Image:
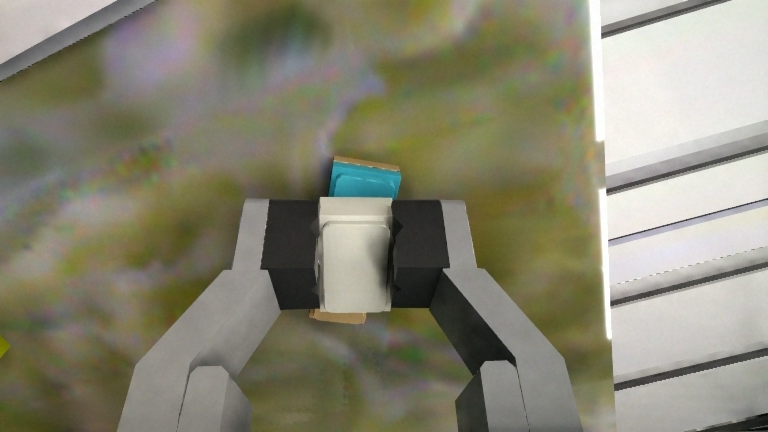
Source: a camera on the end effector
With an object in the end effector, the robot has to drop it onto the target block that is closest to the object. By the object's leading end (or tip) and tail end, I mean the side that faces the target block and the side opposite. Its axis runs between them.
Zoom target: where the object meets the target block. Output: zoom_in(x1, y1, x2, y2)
zoom_in(260, 110, 490, 340)
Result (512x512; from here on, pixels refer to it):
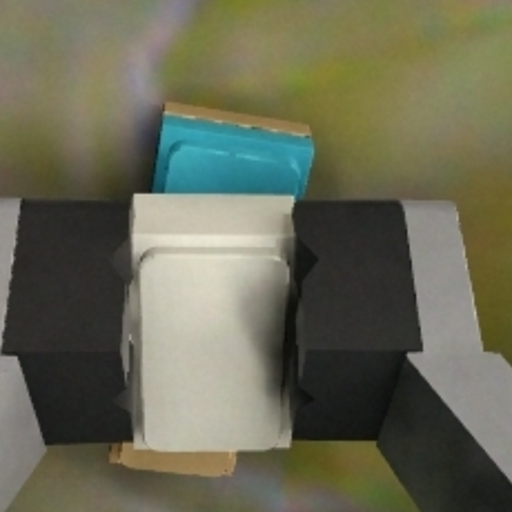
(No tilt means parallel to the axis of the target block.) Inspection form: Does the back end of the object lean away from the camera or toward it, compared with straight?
The back end leans 3° toward the camera.
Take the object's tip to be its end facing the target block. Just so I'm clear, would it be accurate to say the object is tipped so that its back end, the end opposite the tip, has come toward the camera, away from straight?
Yes
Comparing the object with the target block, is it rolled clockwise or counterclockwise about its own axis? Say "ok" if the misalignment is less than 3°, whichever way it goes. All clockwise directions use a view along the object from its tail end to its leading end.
Counterclockwise
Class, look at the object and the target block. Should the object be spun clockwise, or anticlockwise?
clockwise
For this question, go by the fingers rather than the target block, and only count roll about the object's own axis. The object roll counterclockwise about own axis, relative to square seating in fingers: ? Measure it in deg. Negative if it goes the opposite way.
0
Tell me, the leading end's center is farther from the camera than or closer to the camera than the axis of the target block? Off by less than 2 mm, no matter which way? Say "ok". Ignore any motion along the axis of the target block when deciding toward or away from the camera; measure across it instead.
ok
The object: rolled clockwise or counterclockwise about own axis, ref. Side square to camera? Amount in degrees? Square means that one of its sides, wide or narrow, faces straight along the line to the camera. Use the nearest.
Clockwise, 1°
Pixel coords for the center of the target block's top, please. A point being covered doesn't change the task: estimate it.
[213, 279]
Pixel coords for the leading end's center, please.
[212, 298]
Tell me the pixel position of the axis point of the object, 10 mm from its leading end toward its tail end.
[213, 350]
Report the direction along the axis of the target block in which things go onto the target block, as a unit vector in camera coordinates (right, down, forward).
[-0.06, -0.48, 0.87]
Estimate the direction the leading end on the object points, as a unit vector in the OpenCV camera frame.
[-0.06, -0.43, 0.90]
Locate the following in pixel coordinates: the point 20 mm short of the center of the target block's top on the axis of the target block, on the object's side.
[214, 395]
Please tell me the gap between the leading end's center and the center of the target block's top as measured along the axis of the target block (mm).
4 mm
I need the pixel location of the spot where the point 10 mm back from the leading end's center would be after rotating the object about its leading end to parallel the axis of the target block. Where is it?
[213, 355]
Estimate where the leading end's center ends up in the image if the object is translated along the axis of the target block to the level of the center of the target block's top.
[212, 279]
